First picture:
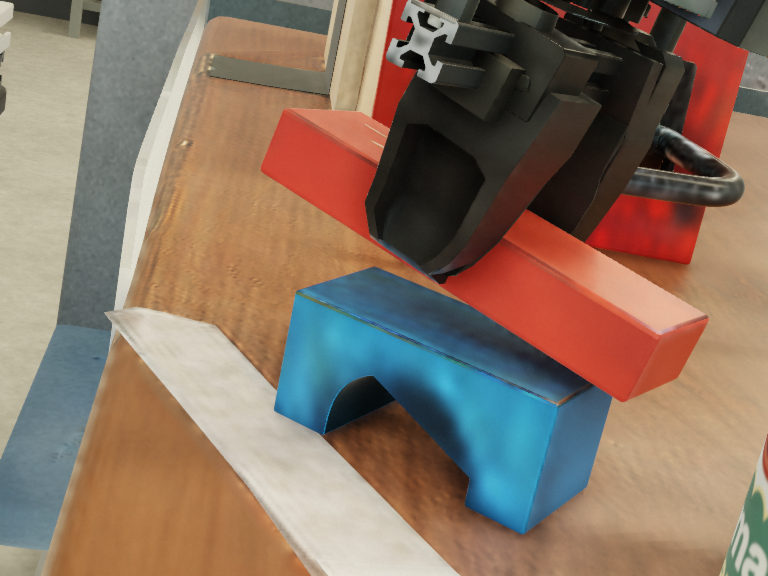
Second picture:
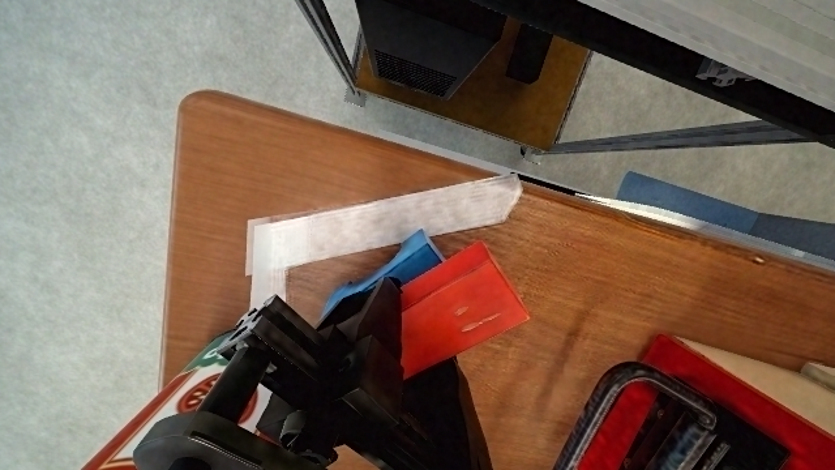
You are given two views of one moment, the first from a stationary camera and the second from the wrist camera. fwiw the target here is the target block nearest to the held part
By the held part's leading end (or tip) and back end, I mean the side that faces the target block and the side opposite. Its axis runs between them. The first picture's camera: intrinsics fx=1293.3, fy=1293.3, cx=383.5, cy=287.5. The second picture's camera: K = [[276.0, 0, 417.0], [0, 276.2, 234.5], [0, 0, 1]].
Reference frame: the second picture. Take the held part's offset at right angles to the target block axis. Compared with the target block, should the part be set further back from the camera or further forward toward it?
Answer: Further forward

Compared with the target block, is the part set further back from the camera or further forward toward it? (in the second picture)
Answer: Further back

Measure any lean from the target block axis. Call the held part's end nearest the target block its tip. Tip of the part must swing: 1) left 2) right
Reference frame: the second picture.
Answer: 1

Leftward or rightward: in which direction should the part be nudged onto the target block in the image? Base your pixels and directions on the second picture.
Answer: Leftward

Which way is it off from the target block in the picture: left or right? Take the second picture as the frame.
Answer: Right

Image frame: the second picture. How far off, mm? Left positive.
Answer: -4.5 mm

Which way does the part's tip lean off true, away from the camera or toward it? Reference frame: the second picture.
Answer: Toward

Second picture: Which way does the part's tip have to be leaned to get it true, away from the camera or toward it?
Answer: Away
